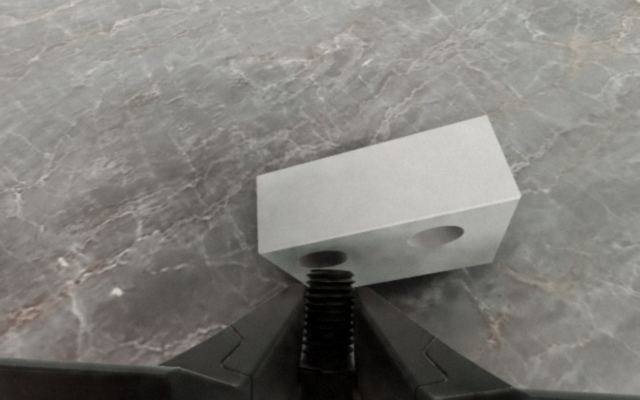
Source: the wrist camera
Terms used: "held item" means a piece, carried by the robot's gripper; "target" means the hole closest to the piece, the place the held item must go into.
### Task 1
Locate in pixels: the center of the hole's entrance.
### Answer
(323, 260)
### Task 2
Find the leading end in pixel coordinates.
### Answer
(331, 270)
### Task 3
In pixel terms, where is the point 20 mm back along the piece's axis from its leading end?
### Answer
(327, 344)
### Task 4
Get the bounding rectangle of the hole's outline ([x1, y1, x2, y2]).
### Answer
[297, 250, 348, 268]
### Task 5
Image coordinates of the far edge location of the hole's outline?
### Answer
(324, 267)
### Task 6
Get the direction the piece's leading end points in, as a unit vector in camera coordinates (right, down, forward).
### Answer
[0.05, -0.97, 0.26]
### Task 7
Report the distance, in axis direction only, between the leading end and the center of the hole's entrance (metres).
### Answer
0.0051
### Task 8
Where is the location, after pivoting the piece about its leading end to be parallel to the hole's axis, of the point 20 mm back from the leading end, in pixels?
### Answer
(340, 344)
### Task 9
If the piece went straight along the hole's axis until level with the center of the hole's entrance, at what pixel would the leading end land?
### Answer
(328, 253)
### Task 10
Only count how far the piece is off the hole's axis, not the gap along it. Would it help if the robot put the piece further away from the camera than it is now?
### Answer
Yes
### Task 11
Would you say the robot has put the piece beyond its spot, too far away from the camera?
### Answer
No
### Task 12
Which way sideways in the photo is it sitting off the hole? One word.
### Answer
right
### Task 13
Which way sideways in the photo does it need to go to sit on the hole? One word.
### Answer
left
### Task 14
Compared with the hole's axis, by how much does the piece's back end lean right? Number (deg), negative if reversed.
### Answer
-10
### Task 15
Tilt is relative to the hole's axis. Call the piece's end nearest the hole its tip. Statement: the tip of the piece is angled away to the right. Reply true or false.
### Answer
true
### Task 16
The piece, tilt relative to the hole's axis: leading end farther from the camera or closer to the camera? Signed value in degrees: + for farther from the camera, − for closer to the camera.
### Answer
-13
